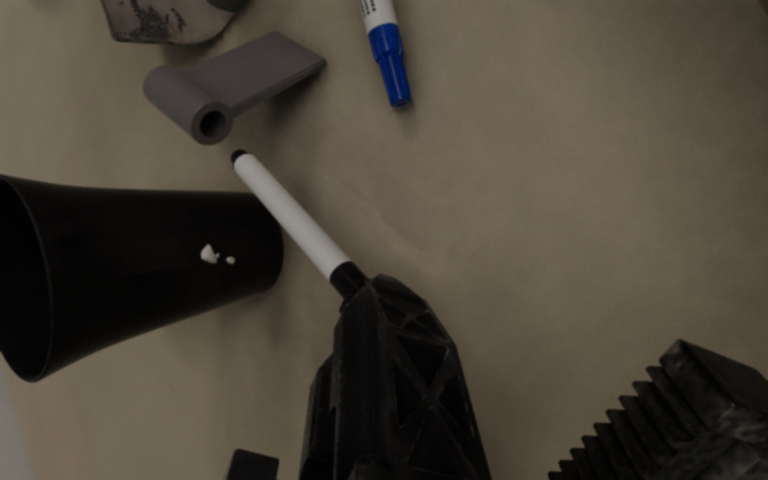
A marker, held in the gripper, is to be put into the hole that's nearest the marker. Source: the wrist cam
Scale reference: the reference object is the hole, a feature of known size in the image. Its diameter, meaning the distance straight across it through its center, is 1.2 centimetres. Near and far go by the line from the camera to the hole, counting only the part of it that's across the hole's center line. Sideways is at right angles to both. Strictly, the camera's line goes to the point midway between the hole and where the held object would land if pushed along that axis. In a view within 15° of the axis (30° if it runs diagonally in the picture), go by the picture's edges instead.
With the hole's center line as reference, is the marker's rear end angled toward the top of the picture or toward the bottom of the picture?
down

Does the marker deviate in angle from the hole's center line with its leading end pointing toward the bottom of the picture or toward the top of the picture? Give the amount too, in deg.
6 degrees up

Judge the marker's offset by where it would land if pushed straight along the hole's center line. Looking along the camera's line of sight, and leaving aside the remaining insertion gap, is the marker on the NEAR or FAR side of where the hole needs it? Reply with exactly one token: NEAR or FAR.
NEAR

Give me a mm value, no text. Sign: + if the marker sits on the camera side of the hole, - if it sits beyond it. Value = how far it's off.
6

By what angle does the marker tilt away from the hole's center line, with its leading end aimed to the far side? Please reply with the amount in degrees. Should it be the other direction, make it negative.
6

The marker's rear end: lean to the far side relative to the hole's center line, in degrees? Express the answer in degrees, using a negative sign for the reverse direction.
-6
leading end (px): [238, 157]
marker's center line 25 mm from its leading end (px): [269, 191]
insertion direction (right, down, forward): [-0.71, -0.54, 0.45]
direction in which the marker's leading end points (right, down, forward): [-0.60, -0.59, 0.54]
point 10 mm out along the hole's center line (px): [226, 134]
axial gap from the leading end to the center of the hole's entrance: 30 mm
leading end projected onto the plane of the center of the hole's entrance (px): [197, 124]
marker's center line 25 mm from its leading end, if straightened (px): [278, 189]
